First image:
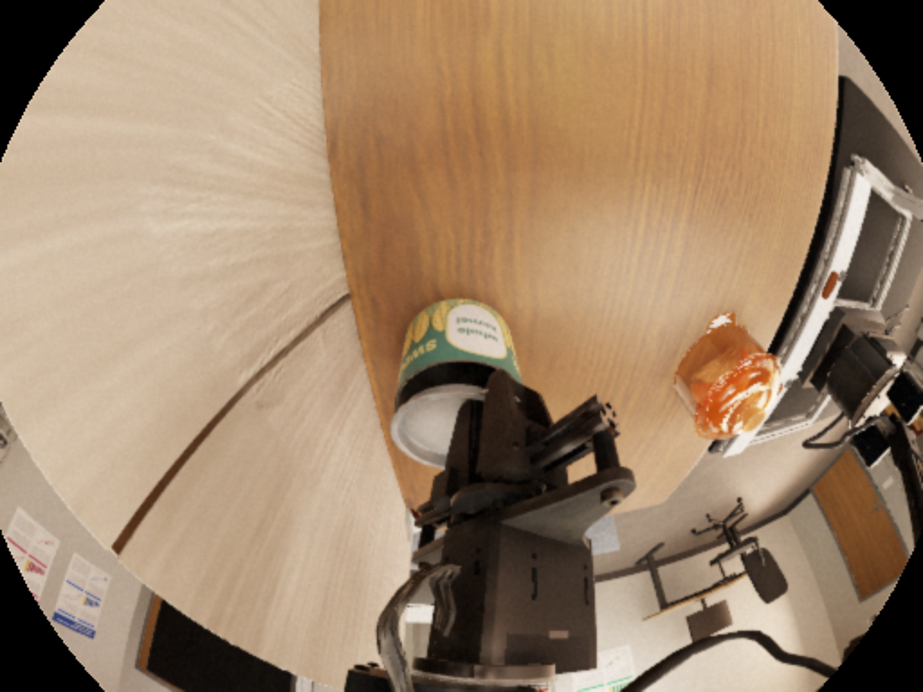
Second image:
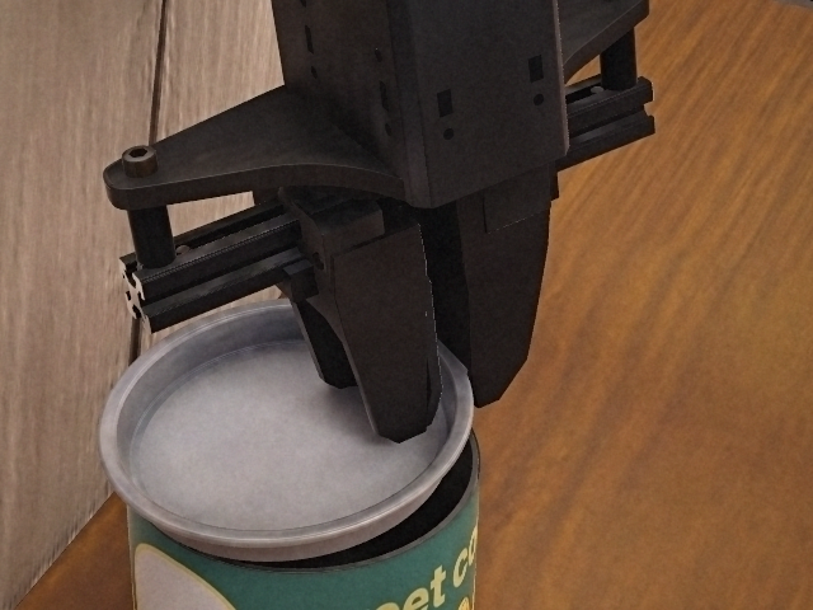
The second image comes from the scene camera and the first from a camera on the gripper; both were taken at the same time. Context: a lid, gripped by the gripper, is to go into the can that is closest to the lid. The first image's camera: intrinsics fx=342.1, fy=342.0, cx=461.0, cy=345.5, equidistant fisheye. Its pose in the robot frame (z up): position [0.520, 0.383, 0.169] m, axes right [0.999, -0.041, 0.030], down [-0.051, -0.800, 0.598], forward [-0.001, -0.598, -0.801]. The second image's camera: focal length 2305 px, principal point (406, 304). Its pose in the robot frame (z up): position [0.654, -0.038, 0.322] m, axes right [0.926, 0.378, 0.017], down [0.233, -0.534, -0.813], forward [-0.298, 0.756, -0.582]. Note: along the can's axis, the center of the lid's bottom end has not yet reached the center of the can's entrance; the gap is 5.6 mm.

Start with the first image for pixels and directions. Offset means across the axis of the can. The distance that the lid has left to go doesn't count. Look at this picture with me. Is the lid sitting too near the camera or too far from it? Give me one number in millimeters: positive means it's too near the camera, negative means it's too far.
-4.6 mm

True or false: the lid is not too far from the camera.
False

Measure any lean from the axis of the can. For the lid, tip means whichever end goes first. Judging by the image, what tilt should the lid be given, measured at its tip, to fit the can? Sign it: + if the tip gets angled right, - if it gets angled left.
-4°

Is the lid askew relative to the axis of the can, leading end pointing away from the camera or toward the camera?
toward

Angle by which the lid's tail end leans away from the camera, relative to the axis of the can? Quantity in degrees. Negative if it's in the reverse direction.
4
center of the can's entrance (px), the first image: (460, 409)
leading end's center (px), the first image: (460, 424)
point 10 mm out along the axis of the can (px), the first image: (461, 425)
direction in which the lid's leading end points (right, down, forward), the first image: [0.04, -0.66, 0.75]
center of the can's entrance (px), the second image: (302, 457)
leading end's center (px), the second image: (289, 447)
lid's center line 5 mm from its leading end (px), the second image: (286, 426)
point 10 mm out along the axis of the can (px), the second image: (302, 414)
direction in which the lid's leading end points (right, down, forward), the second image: [0.08, 0.79, 0.61]
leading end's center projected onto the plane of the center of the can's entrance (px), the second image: (290, 471)
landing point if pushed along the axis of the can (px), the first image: (460, 416)
